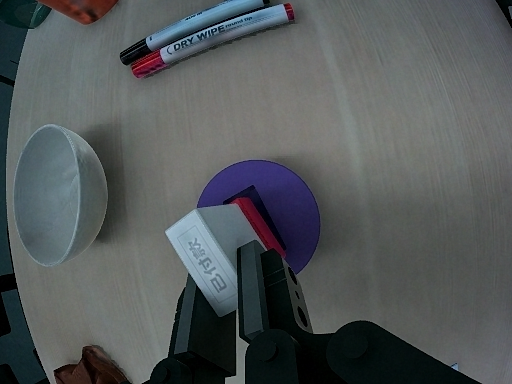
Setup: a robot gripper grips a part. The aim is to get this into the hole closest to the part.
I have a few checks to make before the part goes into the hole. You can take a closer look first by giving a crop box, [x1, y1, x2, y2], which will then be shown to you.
[170, 120, 340, 290]
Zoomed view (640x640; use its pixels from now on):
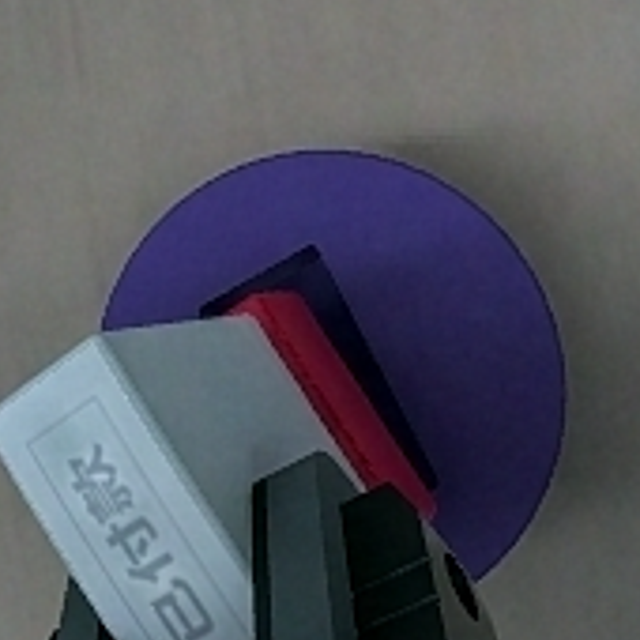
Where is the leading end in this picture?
(316, 431)
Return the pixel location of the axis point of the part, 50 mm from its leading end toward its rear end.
(202, 506)
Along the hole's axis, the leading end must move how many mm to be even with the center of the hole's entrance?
Can't tell exactly from nearly end-on: probably 0 to 9 mm. A side view would settle it.
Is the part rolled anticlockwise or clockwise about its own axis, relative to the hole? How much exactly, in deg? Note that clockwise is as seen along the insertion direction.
anticlockwise, 5.6°
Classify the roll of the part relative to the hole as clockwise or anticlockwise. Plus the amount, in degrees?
anticlockwise, 5.6°
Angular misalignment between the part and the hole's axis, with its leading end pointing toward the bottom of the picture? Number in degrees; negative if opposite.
-1.7
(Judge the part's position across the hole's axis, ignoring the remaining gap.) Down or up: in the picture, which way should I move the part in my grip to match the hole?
up
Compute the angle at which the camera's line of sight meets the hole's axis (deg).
14.4°
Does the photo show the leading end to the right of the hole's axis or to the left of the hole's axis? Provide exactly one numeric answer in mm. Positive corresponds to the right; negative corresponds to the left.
+1
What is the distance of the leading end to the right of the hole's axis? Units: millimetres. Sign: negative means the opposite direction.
+1
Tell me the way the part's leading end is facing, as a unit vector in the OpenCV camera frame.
[0.22, 0.00, 0.98]
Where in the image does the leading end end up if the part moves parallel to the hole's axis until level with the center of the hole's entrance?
(321, 428)
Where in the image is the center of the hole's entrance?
(315, 395)
